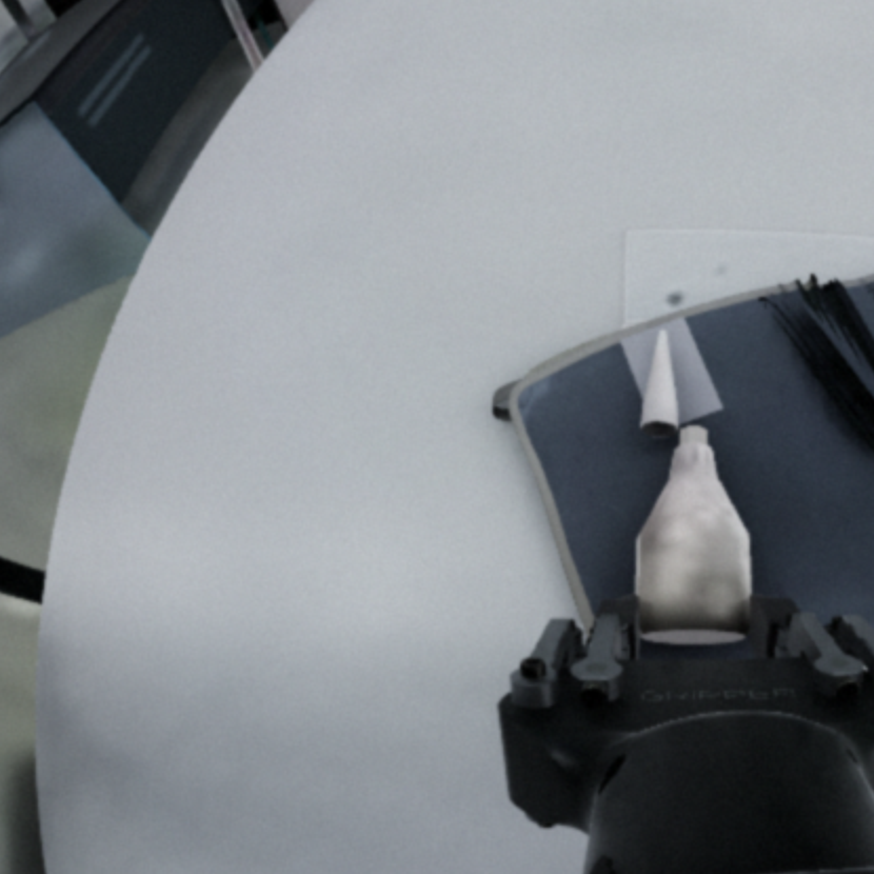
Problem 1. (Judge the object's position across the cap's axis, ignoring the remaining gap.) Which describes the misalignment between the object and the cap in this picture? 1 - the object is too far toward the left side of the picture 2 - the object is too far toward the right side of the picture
2
